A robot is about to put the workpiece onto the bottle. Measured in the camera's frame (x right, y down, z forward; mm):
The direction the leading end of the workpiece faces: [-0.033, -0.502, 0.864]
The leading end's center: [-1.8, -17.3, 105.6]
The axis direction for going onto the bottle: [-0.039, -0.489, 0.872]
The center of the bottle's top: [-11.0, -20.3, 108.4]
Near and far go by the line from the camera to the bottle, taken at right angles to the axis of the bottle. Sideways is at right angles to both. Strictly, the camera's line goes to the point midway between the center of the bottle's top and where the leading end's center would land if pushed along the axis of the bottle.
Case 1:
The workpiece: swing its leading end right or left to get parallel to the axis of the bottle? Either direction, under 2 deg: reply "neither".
neither
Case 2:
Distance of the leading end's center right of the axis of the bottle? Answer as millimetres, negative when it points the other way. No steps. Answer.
9.1
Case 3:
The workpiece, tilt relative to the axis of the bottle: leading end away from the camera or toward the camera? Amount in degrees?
Toward, 1 deg
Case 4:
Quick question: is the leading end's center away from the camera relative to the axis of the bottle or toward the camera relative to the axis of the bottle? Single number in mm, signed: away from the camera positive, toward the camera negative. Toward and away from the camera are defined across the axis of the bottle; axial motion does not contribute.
0.6
